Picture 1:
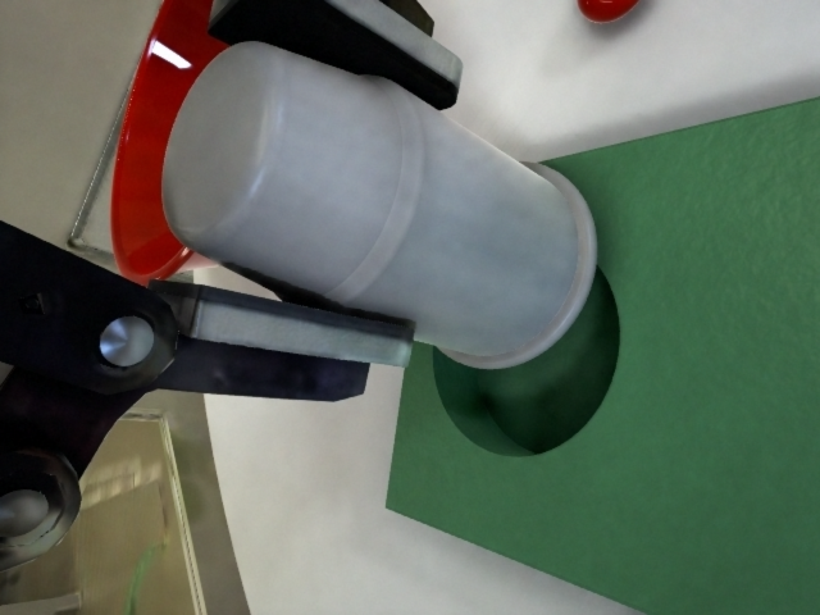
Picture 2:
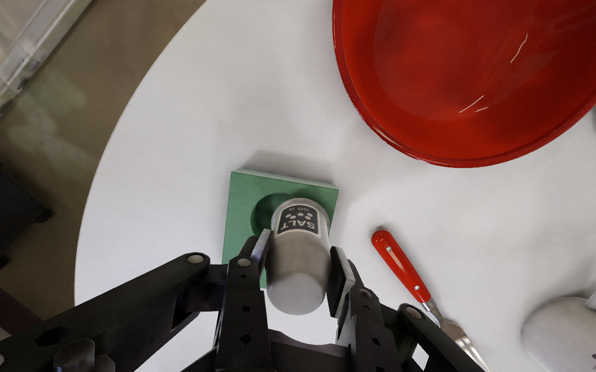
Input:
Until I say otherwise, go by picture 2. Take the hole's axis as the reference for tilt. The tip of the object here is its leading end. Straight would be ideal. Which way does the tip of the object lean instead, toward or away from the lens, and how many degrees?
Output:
Toward the lens, 6°

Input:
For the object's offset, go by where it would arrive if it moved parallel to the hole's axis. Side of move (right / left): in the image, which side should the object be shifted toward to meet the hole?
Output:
Left

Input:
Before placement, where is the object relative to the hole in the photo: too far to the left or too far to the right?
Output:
It's too far to the right.

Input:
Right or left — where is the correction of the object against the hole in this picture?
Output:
Left
